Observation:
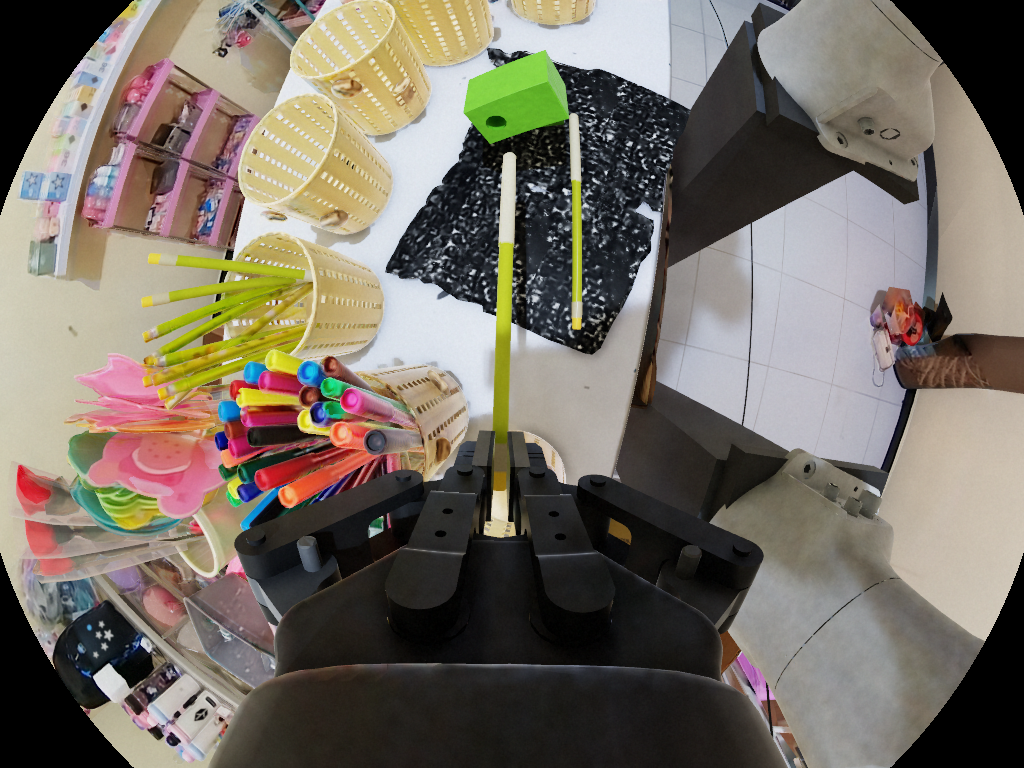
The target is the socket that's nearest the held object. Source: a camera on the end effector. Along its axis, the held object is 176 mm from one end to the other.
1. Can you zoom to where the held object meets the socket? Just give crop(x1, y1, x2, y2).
crop(470, 90, 580, 200)
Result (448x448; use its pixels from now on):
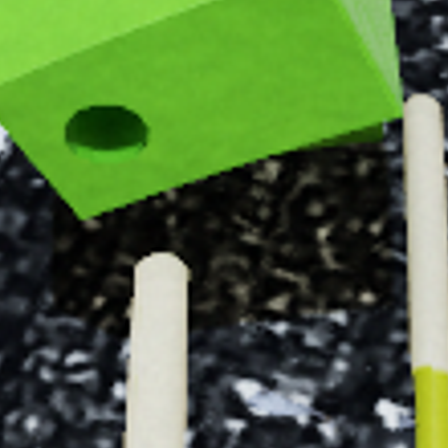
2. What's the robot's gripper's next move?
Move the held object 9.0 mm to the left. Then push it straight in.
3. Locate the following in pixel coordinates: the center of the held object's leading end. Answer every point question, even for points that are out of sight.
[162, 265]
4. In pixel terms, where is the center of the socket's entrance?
[106, 134]
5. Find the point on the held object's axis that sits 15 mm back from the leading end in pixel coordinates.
[159, 340]
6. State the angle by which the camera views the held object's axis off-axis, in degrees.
44 degrees
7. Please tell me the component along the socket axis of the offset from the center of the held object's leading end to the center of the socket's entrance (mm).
29.6 mm
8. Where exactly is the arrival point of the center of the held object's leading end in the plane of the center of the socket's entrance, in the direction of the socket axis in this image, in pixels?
[166, 136]
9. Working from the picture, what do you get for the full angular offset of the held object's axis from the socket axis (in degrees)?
1 degree
